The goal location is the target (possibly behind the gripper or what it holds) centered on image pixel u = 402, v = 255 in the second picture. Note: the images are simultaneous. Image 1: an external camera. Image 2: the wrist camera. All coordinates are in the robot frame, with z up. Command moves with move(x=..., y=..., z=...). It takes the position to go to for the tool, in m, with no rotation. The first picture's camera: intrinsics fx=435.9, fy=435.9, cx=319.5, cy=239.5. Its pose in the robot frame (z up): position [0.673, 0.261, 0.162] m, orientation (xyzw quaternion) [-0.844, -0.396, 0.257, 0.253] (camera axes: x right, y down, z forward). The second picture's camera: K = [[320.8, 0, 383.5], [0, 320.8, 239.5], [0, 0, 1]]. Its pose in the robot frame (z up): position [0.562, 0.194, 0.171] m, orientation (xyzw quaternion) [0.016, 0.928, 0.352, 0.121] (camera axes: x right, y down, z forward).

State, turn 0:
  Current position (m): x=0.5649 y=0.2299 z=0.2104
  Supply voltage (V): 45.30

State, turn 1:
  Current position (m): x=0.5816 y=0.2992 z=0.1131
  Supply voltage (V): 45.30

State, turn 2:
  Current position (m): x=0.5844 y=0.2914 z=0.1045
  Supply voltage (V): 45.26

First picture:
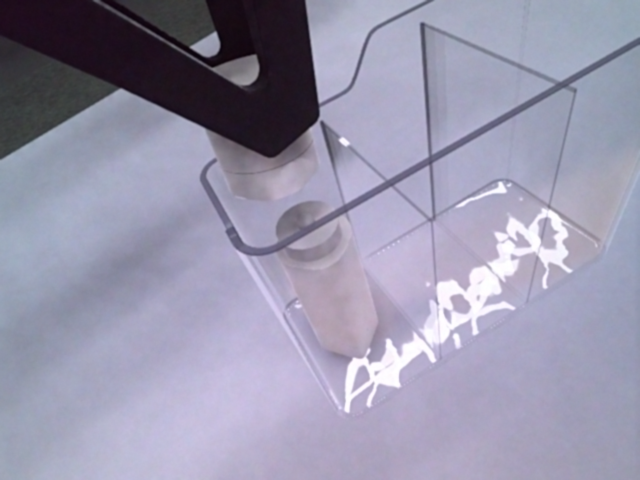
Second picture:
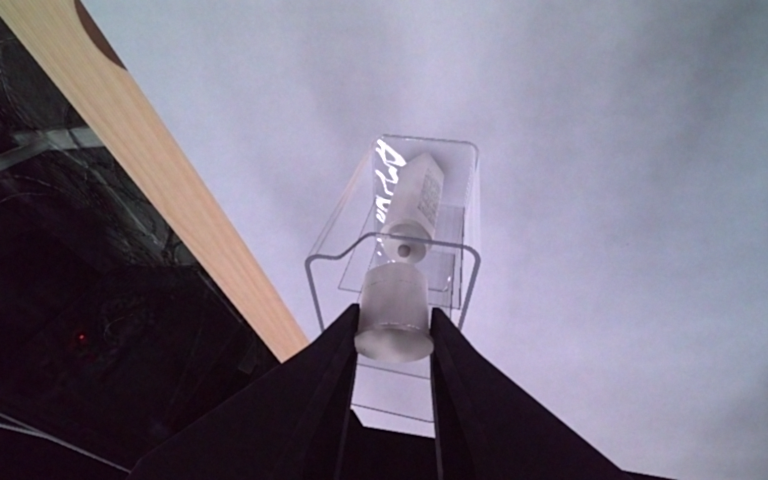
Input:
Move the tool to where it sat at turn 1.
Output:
move(x=0.5816, y=0.2992, z=0.1131)
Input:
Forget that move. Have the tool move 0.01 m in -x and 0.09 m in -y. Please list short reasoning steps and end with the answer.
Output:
Now at x=0.5844 y=0.2914 z=0.1045
Move by x=-0.0100 y=-0.0900 z=0.0000
x: 0.5844 - 0.0100 = 0.5744
y: 0.2914 - 0.0900 = 0.2014
z: 0.1045 + 0.0000 = 0.1045
Answer: move(x=0.5744, y=0.2014, z=0.1045)
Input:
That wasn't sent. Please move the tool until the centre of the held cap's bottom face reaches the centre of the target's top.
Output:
move(x=0.5849, y=0.2945, z=0.0869)
